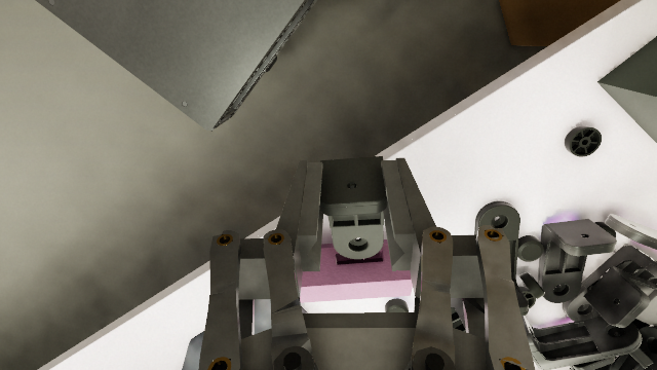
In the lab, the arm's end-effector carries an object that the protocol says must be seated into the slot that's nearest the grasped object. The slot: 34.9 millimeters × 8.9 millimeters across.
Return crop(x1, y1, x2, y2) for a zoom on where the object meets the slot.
crop(270, 120, 440, 290)
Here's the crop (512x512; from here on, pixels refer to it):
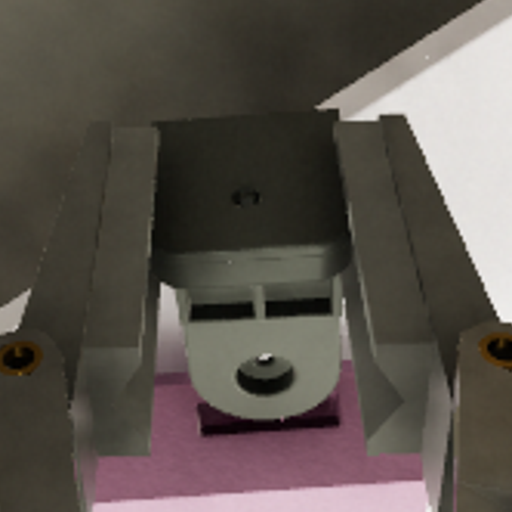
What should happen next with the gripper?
Swing the object's rear end 13.9° toward the camera, pivoting on its leading end. Then push it straight in.
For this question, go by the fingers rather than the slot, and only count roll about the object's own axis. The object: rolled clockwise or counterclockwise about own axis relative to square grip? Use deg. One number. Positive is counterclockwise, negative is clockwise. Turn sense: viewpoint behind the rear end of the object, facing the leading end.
-0.4
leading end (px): (268, 408)
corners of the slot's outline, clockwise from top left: (195, 402), (338, 391), (343, 426), (197, 437)
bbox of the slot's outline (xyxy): [195, 391, 343, 437]
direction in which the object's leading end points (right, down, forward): [0.11, 0.77, 0.63]
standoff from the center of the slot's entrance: 3.5 mm
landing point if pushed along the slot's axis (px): (269, 415)
